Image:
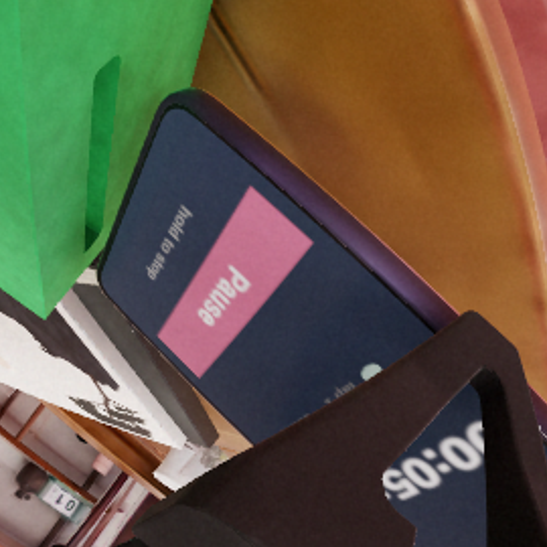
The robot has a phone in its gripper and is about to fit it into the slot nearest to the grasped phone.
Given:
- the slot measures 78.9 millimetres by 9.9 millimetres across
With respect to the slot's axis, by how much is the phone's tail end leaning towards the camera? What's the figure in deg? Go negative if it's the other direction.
8
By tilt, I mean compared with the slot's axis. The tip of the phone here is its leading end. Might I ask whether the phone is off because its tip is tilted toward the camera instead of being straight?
No
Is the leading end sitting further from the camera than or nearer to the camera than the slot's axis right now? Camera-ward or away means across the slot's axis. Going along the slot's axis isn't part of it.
further
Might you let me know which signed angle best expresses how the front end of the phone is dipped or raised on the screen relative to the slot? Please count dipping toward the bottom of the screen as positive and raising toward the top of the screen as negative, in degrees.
-12°
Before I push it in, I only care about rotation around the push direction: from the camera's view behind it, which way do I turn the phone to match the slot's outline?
Counterclockwise
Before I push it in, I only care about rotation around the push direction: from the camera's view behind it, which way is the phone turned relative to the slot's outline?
Clockwise
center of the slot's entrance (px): [98, 172]
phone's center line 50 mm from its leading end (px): [270, 328]
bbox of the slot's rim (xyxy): [84, 54, 119, 253]
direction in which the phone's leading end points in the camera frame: [-0.69, -0.66, 0.30]
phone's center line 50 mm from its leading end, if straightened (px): [295, 295]
